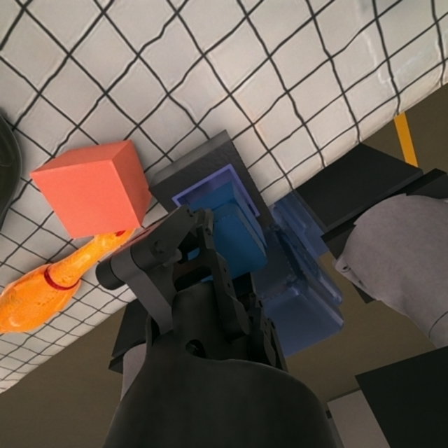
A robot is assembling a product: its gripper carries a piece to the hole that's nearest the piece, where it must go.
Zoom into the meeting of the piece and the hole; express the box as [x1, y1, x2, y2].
[110, 130, 280, 300]
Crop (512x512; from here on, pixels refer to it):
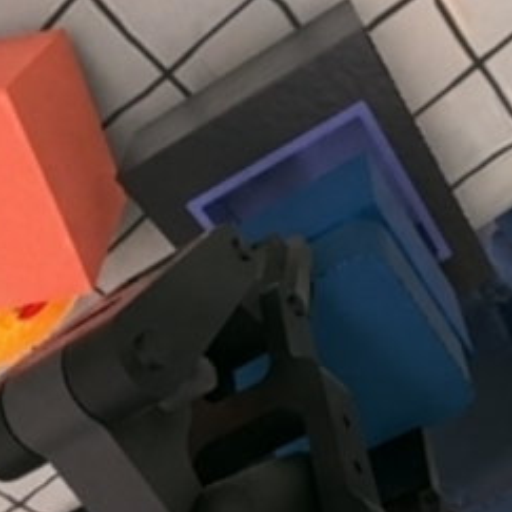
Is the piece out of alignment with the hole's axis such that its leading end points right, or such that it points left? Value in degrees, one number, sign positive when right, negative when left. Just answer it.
3.7
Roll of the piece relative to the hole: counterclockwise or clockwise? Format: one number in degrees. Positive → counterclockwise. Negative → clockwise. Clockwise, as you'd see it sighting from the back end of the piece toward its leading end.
1.6
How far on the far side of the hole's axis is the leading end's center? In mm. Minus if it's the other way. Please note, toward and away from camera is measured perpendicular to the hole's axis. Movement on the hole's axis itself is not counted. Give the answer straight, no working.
0.7
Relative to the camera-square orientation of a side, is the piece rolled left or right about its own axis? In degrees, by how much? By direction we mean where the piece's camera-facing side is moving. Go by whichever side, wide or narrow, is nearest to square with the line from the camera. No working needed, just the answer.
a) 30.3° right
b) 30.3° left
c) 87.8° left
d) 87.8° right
b
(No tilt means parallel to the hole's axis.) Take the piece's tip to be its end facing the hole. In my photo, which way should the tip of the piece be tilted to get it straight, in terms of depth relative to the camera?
Toward the camera
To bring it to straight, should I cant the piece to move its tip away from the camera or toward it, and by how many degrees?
Tip toward the camera, 3.2°
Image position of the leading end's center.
[333, 268]
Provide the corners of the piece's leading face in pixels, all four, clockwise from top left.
[205, 243], [365, 149], [454, 292], [306, 367]
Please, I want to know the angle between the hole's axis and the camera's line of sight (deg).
30.0
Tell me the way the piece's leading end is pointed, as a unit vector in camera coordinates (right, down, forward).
[-0.03, -0.52, 0.85]
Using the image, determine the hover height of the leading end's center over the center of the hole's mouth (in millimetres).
24.7
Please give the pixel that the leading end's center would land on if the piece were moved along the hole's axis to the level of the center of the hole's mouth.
[327, 232]
